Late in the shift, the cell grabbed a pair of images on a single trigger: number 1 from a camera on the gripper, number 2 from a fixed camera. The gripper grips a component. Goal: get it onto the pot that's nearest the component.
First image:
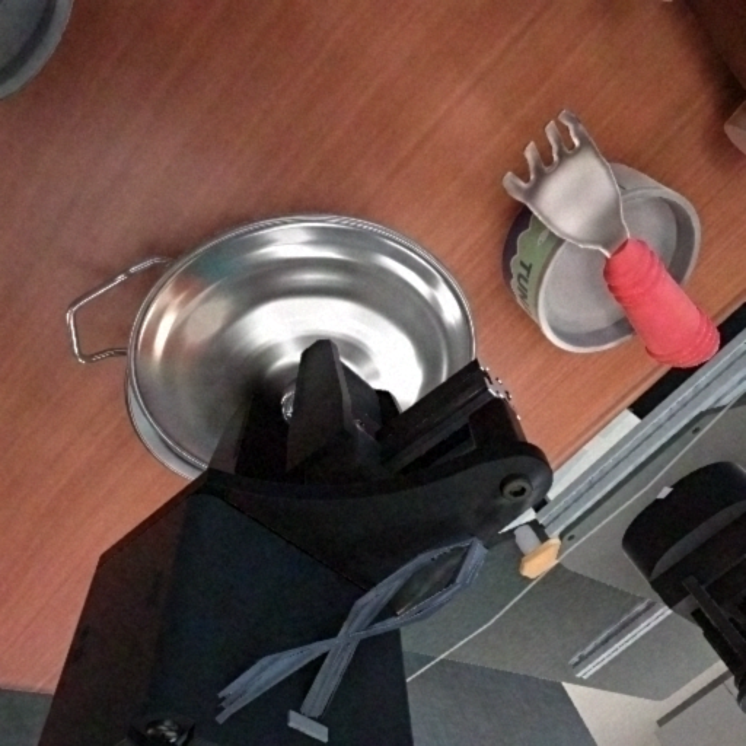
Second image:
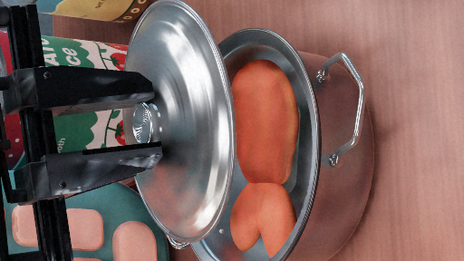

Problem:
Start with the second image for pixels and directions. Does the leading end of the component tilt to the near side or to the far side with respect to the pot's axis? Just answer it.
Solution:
Near side

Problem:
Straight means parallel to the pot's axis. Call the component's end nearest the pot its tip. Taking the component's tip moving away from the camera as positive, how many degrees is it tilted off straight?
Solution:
-5°

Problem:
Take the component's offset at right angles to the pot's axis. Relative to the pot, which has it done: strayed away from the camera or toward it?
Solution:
away

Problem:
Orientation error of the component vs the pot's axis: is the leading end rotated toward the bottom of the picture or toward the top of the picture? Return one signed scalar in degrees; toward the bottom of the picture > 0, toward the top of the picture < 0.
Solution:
-10

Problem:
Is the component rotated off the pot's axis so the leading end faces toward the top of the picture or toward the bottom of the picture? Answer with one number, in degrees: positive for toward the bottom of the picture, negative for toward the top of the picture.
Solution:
-10
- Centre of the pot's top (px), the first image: (291, 382)
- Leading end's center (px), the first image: (308, 366)
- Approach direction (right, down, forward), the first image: [-0.33, -0.60, 0.73]
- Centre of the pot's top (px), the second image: (242, 155)
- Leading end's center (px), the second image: (181, 120)
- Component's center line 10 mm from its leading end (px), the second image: (158, 122)
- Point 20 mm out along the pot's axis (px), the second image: (198, 152)
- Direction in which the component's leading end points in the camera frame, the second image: [0.88, -0.09, 0.47]
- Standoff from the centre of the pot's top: 18.6 mm
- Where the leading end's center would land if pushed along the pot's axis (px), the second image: (221, 124)
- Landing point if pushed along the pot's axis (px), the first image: (292, 330)

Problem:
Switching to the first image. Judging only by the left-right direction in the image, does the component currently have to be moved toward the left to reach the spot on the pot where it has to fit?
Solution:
Yes

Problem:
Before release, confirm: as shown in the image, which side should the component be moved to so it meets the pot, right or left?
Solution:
Left
